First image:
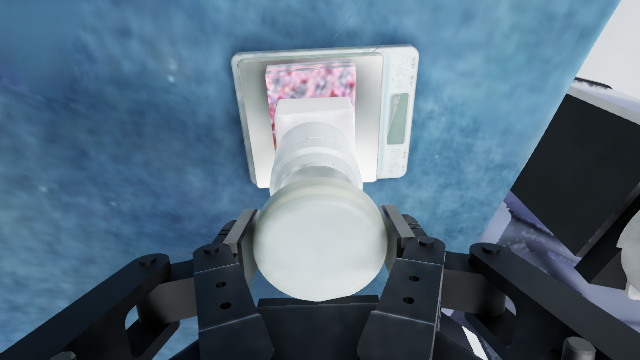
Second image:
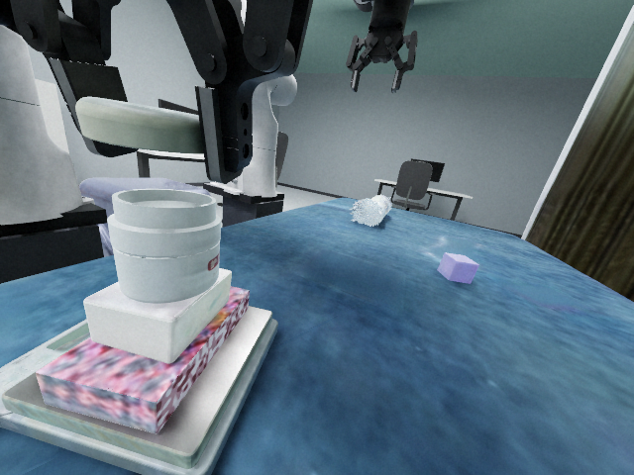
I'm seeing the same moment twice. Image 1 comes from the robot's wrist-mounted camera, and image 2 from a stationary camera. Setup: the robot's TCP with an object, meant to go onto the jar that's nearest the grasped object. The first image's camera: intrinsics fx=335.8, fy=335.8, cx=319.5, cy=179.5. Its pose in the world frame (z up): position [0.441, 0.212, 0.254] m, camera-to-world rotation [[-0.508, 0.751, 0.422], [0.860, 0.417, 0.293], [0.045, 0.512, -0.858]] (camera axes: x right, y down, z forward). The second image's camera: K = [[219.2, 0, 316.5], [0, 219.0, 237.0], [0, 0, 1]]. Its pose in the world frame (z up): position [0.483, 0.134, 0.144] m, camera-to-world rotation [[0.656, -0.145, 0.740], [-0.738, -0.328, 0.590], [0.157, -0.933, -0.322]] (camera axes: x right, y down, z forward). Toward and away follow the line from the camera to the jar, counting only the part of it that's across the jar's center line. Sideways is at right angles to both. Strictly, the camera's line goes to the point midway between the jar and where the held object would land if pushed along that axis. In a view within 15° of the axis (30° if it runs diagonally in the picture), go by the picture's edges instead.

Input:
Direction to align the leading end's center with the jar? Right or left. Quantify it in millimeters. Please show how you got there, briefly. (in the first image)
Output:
Leading end at x=319, y=234, jar at x=317, y=200
Gap along the axis ≈ 26.2 mm
Pushed straight on, it lands at x=317, y=200
Its miss has a component of 0.6 px right
Scale that way ≈ 2.0 px/mm
Offset = 0.6 / 2.0 = 0.3 mm
Answer: 0.3 mm left
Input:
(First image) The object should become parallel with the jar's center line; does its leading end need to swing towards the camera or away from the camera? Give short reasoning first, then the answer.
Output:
Leading end at x=319, y=234
10 mm back along its center line: x=320, y=248
If it were straight, that would be at x=320, y=250
The difference has a component of 2.0 px towards the camera
At about 1.85 px/mm, that's 2.0 / 1.85 = 1.1 mm
Its tail end leans asin(1.1 / 10) = 6° that way, so its leading end points away from the camera
Answer: Towards
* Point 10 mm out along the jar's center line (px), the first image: x=317, y=212
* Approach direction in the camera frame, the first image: [-0.04, -0.51, 0.86]
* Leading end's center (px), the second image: x=165, y=142
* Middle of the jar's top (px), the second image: x=169, y=197
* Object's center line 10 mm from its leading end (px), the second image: x=162, y=119
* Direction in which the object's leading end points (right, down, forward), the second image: [-0.17, 0.89, 0.43]
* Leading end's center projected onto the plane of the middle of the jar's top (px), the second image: x=168, y=197
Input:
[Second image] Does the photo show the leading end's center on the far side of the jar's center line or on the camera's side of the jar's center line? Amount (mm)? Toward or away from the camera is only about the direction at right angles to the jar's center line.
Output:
0.0 mm
